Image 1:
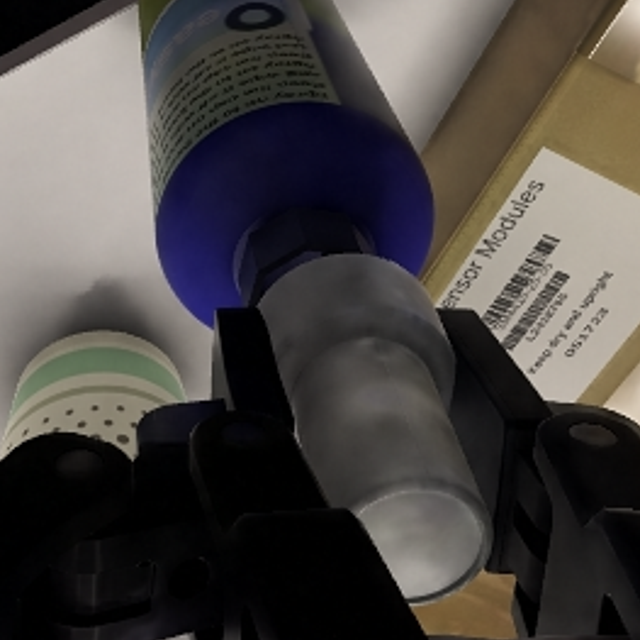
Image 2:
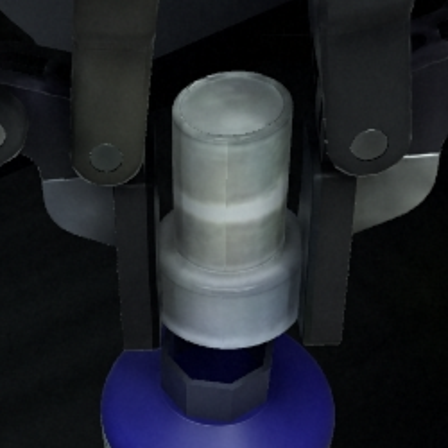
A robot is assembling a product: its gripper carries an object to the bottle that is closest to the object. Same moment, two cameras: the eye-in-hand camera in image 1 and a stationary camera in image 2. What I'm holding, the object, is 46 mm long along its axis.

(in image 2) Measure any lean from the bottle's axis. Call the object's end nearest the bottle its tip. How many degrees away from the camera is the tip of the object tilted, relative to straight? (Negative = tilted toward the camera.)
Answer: -4°
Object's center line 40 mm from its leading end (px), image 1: [401, 514]

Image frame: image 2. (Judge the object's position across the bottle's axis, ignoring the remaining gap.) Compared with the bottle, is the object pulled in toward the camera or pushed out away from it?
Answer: Pushed out

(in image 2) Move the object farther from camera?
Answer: No
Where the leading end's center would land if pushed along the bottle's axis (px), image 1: [326, 290]
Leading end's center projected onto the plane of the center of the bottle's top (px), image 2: [224, 334]
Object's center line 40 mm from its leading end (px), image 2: [231, 129]

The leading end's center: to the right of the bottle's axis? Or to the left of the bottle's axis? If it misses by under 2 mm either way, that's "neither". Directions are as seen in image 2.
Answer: neither

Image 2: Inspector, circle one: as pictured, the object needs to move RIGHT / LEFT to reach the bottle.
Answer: Left
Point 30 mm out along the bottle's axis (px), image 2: [223, 245]
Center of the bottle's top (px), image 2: [217, 344]
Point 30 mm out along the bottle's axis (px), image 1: [353, 425]
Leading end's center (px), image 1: [341, 336]
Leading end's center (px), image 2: [227, 294]
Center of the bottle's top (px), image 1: [316, 303]

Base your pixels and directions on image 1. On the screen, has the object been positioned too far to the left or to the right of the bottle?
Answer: It has been positioned too far to the right.

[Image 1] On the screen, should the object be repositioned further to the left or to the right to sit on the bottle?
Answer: It should be repositioned further to the left.
